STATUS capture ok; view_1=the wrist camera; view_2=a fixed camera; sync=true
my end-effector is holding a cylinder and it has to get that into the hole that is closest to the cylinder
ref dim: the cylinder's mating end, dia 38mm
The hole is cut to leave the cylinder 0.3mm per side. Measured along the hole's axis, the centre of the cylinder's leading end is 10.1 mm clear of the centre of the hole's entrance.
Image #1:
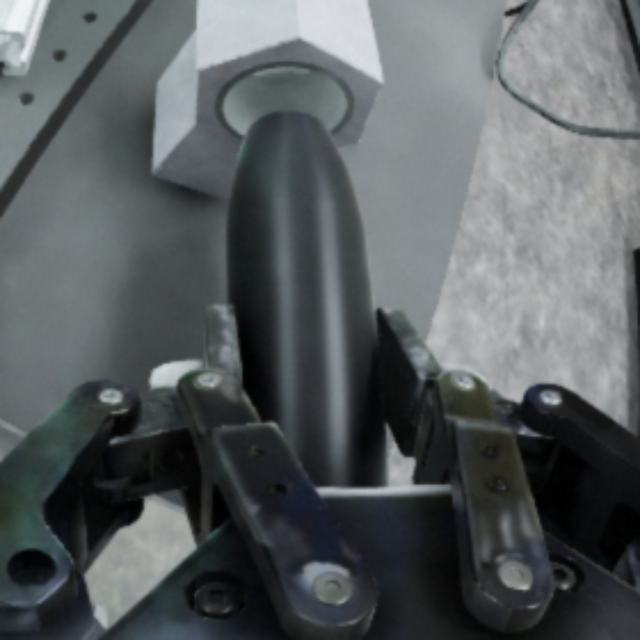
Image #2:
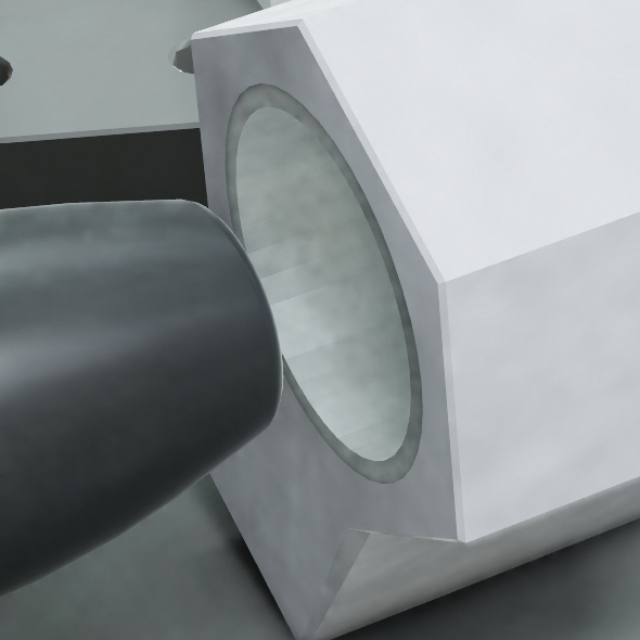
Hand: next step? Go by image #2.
It's lined up and straight, so push it straight in.
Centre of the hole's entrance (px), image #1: (285, 108)
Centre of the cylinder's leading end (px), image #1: (286, 132)
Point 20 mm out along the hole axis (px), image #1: (288, 159)
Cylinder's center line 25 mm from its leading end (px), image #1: (292, 201)
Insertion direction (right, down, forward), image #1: [0.02, -0.96, 0.29]
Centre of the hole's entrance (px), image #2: (321, 284)
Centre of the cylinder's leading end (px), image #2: (232, 312)
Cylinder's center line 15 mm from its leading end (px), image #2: (101, 358)
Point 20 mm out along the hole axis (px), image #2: (147, 347)
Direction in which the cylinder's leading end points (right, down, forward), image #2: [0.85, -0.31, 0.43]
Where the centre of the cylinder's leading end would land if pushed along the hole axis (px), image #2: (320, 280)
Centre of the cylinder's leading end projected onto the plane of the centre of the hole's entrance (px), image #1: (284, 107)
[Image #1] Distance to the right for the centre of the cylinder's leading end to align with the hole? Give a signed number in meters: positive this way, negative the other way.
0.000
